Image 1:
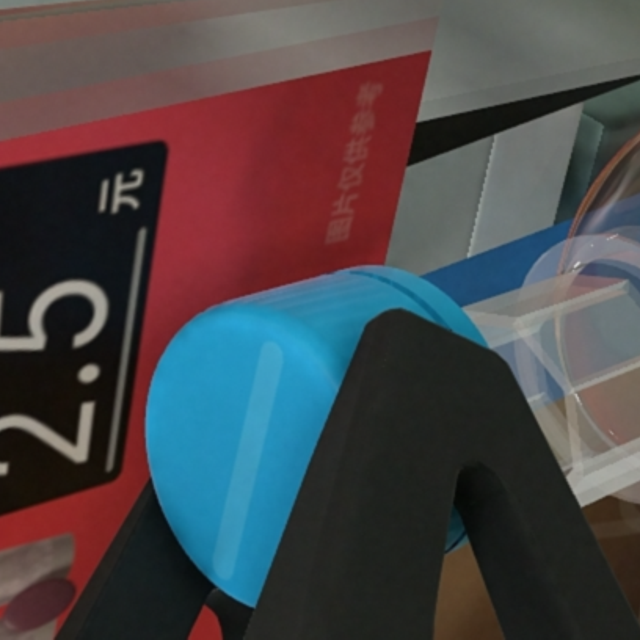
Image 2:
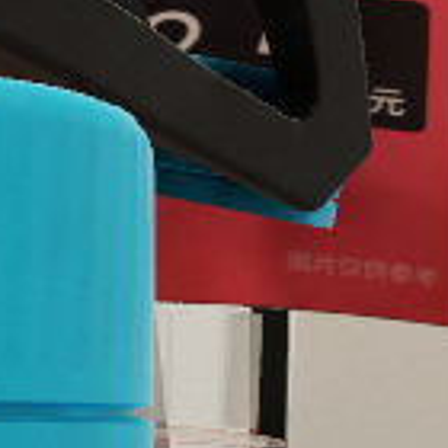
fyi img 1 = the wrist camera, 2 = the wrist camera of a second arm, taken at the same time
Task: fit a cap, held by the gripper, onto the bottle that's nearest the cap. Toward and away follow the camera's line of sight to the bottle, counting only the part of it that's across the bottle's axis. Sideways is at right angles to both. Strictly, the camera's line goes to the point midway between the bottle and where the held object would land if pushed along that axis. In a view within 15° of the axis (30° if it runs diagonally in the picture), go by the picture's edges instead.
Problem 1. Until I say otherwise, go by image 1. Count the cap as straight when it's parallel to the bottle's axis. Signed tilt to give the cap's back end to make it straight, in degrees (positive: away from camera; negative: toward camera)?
+13°

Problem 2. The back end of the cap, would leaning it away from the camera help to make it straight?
Yes

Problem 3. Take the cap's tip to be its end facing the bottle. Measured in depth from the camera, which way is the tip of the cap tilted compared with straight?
Away from the camera

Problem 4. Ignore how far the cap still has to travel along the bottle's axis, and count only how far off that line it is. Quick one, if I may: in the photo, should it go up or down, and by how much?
Down, 4.4 mm

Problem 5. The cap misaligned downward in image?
No

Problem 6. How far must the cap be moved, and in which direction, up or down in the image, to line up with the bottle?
4.4 mm down

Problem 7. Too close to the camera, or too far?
Too close.

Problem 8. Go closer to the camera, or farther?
Farther.

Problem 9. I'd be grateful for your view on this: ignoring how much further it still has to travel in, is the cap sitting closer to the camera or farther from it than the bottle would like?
closer
